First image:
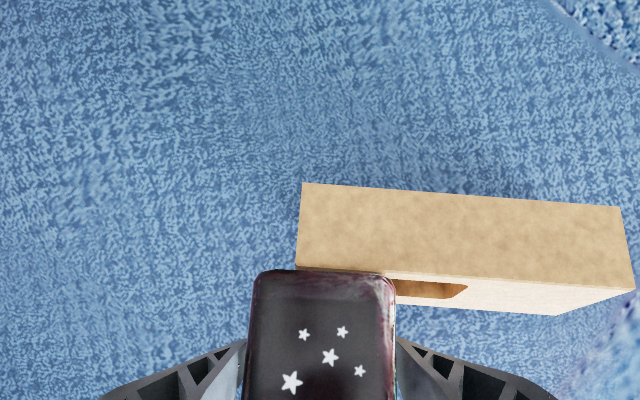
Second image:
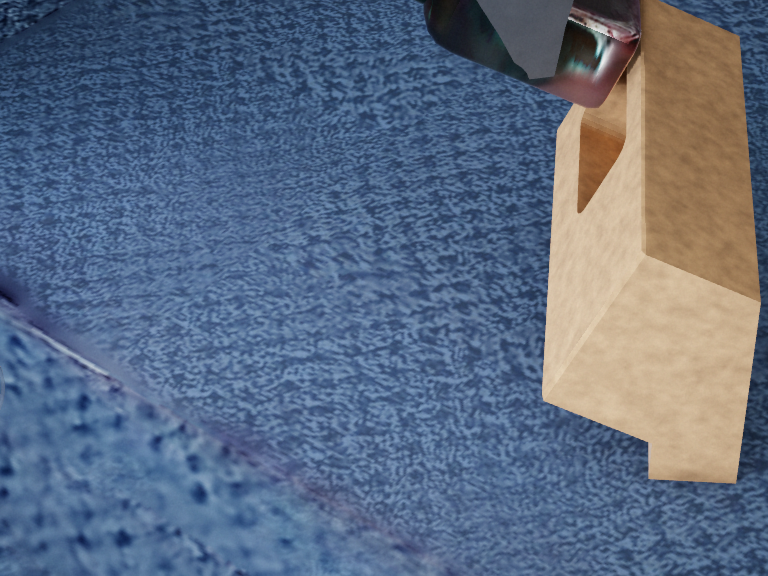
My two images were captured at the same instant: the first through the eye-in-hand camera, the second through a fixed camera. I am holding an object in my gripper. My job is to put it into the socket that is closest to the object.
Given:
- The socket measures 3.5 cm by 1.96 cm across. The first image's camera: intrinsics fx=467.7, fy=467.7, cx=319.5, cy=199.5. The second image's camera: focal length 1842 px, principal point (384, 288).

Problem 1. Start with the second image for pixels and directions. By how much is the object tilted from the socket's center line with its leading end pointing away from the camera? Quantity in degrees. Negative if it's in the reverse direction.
+1
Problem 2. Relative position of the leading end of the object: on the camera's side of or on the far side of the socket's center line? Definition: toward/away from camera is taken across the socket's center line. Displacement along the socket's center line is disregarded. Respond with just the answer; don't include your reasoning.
Far side
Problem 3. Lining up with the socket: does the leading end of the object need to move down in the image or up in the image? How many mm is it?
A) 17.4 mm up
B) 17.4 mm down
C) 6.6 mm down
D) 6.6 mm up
B
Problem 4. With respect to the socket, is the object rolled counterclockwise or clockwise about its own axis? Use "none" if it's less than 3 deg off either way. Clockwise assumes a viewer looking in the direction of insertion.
none
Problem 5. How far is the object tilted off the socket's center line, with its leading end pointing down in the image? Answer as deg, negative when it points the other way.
-1
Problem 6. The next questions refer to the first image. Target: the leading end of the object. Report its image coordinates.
(324, 279)
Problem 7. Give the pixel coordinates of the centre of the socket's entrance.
(395, 287)
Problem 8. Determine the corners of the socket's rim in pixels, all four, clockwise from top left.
(333, 274), (472, 284), (449, 299), (329, 290)
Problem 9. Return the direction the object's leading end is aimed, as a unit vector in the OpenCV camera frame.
[0.05, -0.92, 0.38]
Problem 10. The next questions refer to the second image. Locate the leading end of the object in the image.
(618, 37)
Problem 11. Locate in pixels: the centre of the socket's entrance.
(602, 129)
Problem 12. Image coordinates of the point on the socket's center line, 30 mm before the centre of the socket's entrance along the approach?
(460, 68)
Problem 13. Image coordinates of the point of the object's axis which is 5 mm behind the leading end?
(595, 27)
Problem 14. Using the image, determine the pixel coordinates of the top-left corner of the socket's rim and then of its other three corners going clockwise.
(627, 41), (626, 145), (576, 221), (580, 115)
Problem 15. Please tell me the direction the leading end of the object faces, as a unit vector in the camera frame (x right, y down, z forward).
[0.92, 0.35, 0.19]
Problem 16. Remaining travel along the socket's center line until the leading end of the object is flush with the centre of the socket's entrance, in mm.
1.3 mm
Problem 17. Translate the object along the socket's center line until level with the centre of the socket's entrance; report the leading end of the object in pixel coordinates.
(624, 39)
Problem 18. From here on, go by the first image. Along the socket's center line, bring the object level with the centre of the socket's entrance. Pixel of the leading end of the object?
(324, 274)
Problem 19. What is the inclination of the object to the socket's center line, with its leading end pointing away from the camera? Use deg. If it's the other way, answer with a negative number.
-1
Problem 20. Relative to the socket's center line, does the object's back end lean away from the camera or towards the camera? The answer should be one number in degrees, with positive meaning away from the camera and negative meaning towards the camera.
+1
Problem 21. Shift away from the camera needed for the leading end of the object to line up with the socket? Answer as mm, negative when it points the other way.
+10.8
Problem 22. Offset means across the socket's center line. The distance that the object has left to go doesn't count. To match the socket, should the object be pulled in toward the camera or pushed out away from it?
Pushed out
